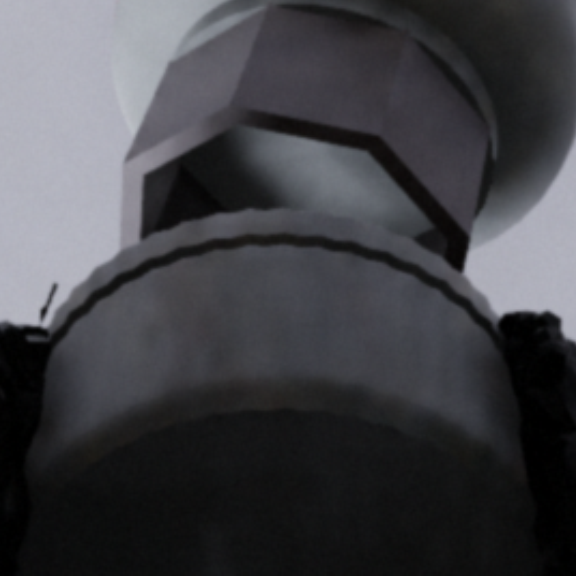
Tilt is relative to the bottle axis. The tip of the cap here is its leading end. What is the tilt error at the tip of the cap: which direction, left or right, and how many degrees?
Left, 11°

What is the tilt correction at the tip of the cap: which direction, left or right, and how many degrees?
Right, 11°

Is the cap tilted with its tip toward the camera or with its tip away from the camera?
It's tilted 9° with its tip away from the camera.

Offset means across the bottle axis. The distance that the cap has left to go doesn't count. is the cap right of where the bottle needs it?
yes

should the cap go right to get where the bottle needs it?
no

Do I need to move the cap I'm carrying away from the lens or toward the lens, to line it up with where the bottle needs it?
I need to move it toward the lens.

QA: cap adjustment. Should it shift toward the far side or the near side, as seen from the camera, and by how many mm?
Near side, 1.5 mm
